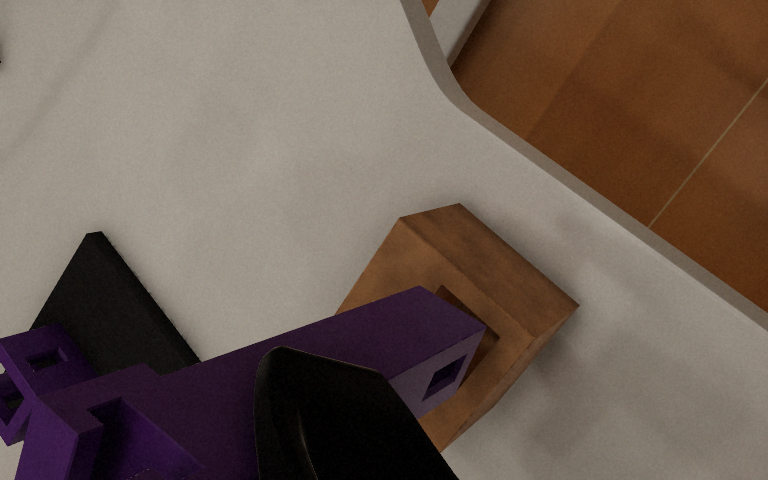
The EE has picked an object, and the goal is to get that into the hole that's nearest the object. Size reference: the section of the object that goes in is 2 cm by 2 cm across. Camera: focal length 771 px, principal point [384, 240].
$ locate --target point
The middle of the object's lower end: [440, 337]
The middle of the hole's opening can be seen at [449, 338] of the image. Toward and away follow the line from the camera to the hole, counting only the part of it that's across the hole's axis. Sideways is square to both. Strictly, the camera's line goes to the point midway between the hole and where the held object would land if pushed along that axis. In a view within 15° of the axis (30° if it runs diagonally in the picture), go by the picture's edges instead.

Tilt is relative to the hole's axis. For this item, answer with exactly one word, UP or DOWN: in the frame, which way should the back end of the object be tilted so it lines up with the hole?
DOWN

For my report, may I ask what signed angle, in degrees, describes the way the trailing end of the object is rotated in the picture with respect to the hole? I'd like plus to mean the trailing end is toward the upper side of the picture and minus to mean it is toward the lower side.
+2°

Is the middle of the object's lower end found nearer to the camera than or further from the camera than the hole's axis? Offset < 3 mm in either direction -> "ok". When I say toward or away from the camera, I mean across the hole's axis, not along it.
nearer

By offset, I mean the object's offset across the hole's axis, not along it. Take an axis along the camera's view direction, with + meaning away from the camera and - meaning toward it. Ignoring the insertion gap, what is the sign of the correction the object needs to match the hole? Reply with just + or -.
+

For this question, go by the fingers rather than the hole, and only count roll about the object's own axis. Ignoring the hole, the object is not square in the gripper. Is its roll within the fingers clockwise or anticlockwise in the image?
Anticlockwise

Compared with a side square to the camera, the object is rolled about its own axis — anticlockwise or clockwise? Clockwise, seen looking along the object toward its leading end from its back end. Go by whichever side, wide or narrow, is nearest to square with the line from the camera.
anticlockwise

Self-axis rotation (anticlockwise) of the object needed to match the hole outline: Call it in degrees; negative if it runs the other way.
-12

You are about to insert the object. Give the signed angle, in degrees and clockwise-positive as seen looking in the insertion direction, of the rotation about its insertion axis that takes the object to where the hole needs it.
+12°
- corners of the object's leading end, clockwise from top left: [423, 285], [488, 325], [457, 391], [395, 349]
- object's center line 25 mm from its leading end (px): [389, 363]
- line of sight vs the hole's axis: 30°
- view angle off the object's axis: 30°
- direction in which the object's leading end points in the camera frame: [0.51, -0.11, 0.85]
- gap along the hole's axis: 16.8 mm
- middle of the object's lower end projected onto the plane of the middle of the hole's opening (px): [467, 322]
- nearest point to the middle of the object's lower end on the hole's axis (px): [420, 354]
